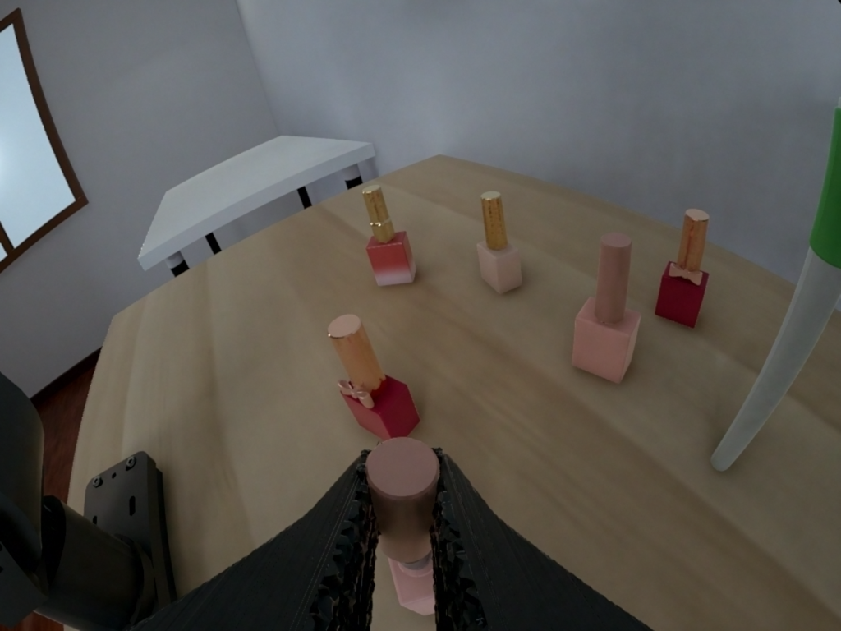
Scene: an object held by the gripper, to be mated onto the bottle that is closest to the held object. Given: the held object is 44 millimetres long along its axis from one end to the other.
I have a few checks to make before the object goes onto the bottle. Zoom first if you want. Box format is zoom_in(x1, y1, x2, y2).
zoom_in(320, 460, 450, 590)
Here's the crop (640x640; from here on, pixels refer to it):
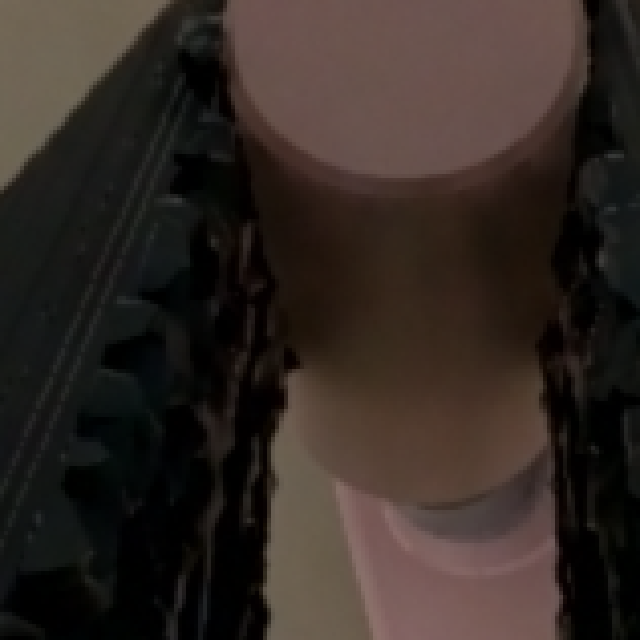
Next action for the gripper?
Tilt the object's tail end 13 degrees to the left, pivoting on its leading end. Shift the object 1.8 mm to the left. Then slide it straight on.
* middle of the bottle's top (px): (444, 442)
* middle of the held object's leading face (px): (423, 374)
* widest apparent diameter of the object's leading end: 286 px
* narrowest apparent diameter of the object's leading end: 253 px
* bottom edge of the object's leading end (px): (420, 505)
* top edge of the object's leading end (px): (425, 250)
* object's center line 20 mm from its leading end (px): (415, 251)
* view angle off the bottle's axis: 21 degrees
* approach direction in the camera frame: [0.21, 0.76, 0.61]
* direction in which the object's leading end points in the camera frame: [-0.01, 0.80, 0.61]
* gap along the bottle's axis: 13.0 mm
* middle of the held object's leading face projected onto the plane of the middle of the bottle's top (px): (471, 430)
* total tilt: 13 degrees
